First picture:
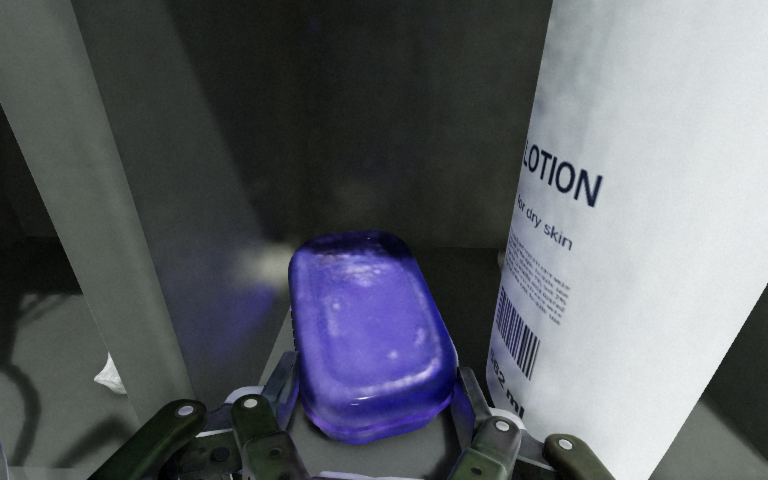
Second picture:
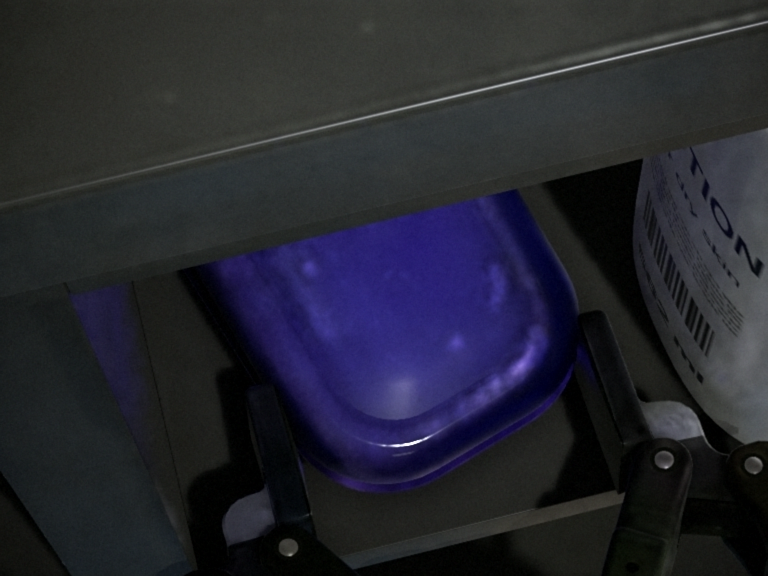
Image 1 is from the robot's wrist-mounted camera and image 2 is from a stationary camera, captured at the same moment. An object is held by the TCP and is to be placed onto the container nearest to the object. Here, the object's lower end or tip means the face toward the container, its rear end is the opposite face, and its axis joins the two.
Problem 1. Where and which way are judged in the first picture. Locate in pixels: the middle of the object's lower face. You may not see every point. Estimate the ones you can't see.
(365, 311)
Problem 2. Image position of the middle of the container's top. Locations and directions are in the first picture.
(364, 333)
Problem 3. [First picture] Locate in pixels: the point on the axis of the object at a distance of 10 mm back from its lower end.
(366, 299)
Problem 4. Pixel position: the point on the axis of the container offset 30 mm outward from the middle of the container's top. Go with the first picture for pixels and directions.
(363, 287)
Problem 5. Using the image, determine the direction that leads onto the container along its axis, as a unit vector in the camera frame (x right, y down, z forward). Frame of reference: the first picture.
[-0.01, 0.88, 0.47]
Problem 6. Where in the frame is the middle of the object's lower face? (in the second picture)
(359, 233)
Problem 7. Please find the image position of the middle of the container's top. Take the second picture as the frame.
(358, 253)
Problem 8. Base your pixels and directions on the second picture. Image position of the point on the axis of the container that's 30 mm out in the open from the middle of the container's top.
(354, 211)
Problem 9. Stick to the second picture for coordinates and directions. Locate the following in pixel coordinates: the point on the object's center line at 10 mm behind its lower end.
(364, 230)
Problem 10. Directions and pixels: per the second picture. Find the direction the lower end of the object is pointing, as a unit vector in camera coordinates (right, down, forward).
[-0.11, 0.06, 0.99]
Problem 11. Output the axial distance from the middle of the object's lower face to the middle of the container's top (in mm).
15.1
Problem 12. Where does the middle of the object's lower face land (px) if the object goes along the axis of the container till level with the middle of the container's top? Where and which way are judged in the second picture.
(361, 254)
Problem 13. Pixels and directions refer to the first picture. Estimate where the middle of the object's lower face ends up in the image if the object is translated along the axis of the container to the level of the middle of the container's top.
(365, 334)
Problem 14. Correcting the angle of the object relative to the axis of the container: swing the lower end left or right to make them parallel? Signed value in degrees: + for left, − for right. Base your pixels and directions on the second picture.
-6
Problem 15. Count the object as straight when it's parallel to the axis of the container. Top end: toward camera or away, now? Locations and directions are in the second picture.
toward
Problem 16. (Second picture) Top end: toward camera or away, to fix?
away
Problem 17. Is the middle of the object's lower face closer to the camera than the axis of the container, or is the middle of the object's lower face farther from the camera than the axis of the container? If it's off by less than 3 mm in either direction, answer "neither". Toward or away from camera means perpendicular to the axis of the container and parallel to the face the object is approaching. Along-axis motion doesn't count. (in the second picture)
neither
